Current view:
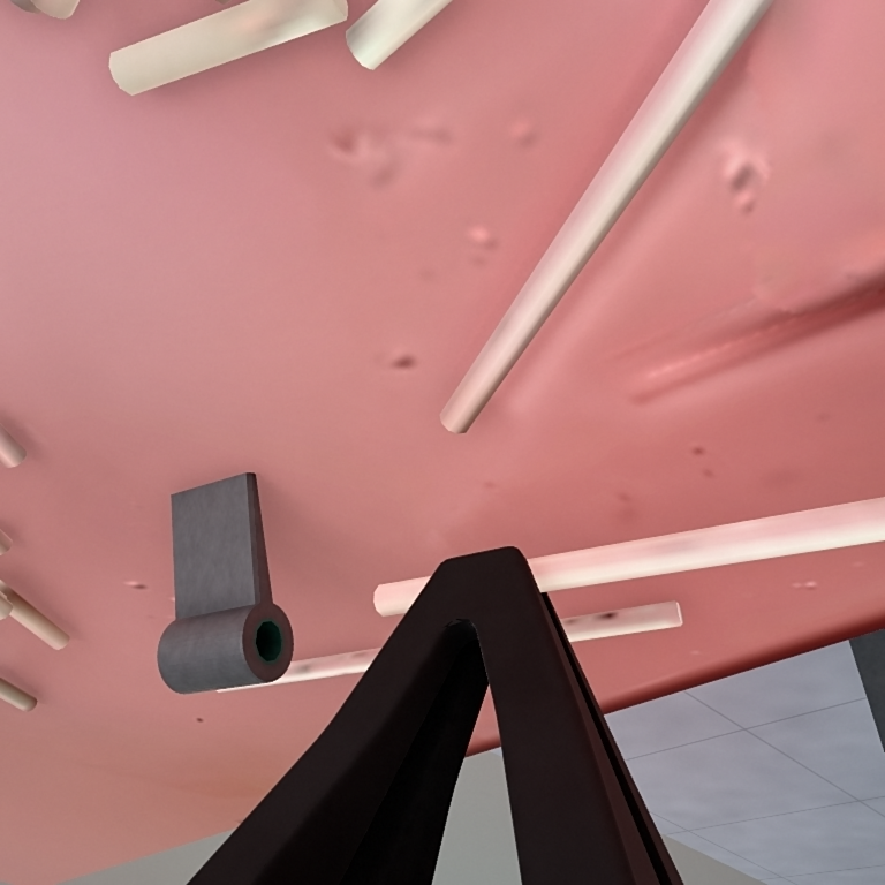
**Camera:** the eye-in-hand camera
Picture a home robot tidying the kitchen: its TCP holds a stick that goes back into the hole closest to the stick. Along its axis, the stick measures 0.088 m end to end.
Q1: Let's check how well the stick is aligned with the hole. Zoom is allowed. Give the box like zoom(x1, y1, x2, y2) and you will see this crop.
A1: zoom(220, 470, 460, 710)
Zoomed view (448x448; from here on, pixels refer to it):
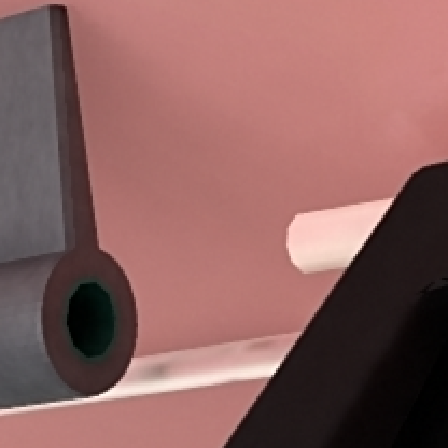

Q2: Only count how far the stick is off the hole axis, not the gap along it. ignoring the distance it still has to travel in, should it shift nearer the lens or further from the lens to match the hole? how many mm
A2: nearer the lens, 2.2 mm

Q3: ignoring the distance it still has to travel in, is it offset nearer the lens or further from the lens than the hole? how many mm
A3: further from the lens, 2.2 mm

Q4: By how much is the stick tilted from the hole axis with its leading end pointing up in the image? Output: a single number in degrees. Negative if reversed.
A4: 1

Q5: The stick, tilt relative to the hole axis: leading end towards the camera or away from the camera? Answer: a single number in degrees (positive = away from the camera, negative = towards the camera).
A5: 2

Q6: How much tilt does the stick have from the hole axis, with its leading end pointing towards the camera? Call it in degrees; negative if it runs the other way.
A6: -2

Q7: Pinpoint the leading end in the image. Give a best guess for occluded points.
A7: [301, 244]

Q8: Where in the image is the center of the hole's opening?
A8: [91, 319]

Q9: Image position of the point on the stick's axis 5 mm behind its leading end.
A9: [345, 236]

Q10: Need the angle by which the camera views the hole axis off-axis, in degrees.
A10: 50

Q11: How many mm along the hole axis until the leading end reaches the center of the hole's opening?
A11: 24.3 mm

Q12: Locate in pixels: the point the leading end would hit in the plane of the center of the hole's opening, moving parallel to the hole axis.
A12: [101, 280]

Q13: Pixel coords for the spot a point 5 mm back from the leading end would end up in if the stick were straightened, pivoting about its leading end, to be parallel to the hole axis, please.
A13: [346, 235]
